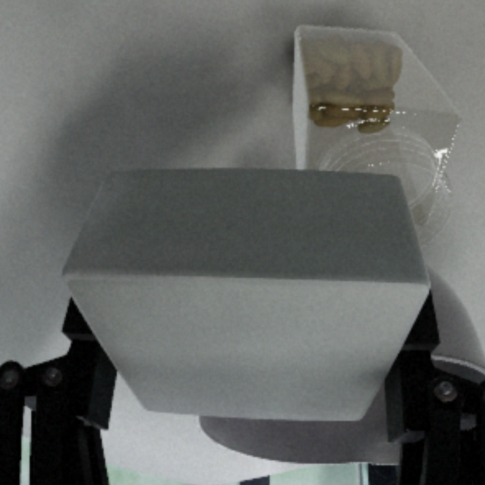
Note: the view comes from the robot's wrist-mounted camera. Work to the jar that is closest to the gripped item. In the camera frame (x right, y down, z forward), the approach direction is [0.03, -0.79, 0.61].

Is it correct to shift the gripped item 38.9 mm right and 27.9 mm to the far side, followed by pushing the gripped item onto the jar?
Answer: Yes. It's already straight, so go ahead.
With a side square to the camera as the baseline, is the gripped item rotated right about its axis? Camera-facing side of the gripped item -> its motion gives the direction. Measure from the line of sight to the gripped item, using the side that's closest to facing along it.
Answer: no
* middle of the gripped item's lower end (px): (254, 269)
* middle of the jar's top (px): (389, 214)
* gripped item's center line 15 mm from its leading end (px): (249, 323)
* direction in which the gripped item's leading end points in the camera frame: [0.05, -0.80, 0.60]
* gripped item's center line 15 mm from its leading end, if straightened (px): (251, 323)
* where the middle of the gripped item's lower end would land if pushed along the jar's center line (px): (258, 164)
